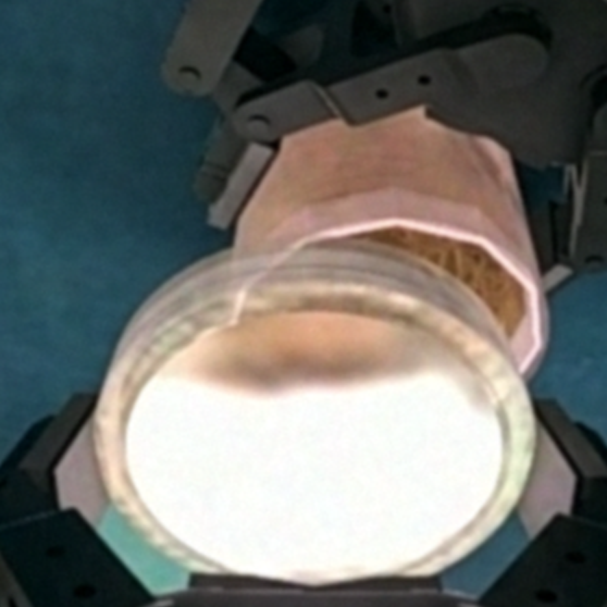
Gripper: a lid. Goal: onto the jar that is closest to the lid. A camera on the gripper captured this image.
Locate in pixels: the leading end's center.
(314, 419)
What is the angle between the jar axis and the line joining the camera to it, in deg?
48 degrees
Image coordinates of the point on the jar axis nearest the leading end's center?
(388, 448)
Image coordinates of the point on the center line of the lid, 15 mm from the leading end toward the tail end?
(314, 473)
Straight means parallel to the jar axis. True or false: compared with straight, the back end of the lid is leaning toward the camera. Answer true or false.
true
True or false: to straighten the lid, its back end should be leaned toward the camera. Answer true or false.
false
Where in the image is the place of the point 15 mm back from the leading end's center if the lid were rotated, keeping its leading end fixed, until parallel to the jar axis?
(314, 482)
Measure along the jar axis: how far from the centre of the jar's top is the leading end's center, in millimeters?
29.2 mm
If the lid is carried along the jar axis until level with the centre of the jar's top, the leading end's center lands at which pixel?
(314, 315)
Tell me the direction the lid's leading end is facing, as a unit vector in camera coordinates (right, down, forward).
[0.01, -0.58, 0.81]
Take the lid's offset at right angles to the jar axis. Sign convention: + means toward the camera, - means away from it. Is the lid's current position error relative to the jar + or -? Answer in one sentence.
The error is +.
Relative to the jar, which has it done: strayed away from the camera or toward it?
toward
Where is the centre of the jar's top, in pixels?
(380, 346)
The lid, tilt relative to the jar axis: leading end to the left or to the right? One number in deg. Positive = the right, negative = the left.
-1
